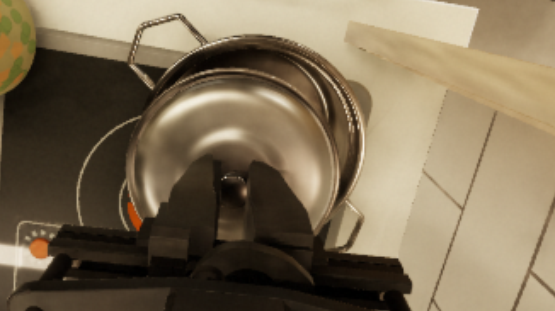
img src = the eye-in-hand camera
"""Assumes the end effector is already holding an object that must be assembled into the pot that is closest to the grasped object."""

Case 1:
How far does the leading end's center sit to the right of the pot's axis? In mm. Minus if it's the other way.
-8.9
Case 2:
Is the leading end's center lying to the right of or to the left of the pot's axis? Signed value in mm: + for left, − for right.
8.9
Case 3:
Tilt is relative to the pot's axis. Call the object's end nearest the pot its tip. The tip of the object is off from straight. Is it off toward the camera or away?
away
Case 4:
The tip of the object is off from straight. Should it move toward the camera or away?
toward
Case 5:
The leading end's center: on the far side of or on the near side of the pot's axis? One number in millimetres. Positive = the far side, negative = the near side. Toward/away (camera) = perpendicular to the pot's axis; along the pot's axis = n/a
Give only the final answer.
8.0
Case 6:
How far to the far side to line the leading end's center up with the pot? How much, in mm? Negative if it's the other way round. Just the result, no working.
-8.0
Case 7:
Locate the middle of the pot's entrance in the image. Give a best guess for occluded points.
[251, 148]
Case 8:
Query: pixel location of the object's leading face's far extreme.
[238, 270]
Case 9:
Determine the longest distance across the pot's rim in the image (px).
214 px
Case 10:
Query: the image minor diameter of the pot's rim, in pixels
198 px
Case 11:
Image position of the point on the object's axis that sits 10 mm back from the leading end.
[232, 183]
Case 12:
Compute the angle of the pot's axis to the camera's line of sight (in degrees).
24°
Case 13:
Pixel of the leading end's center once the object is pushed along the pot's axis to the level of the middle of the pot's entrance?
[232, 166]
